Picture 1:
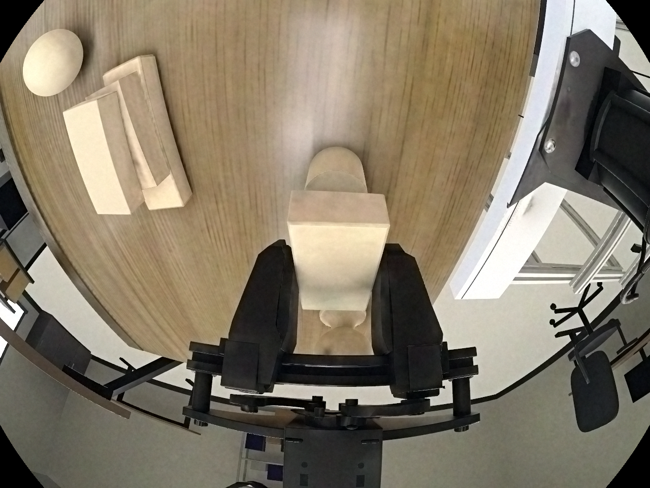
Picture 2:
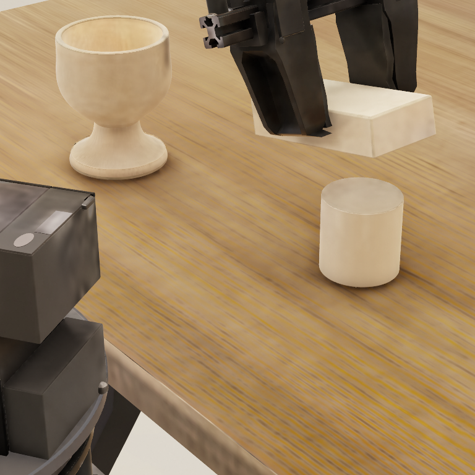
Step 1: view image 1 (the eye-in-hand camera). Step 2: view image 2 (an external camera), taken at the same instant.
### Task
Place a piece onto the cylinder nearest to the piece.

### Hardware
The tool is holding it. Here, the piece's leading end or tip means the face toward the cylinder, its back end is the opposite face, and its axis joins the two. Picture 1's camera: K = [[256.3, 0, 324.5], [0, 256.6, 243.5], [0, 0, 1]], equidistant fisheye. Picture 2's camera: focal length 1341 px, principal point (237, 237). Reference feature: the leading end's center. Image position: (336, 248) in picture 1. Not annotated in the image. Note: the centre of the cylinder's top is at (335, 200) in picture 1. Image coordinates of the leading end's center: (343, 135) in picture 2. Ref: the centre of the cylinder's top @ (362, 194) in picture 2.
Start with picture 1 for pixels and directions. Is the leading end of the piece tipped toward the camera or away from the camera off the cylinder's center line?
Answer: Toward
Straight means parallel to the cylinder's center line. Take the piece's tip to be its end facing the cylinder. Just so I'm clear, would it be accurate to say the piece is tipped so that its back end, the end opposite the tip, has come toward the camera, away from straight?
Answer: No
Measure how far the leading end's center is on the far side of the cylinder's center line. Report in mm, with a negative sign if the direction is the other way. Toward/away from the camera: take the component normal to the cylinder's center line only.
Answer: 10
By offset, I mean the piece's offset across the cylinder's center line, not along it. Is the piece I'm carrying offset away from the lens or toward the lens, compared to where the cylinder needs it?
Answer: It's offset away from the lens.
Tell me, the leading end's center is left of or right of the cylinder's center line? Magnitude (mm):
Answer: 0 mm
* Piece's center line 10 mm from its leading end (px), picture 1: (336, 269)
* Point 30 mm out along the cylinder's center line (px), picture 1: (335, 245)
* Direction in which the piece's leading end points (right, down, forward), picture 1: [0.03, -0.79, 0.62]
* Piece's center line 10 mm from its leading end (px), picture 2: (340, 107)
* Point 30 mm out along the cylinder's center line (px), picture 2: (365, 117)
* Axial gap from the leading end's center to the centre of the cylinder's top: 20 mm
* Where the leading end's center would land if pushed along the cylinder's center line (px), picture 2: (341, 185)
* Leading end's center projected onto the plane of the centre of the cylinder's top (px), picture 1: (336, 219)
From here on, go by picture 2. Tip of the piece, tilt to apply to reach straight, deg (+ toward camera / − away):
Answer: -7.3°
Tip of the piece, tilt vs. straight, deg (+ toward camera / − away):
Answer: 7.3°
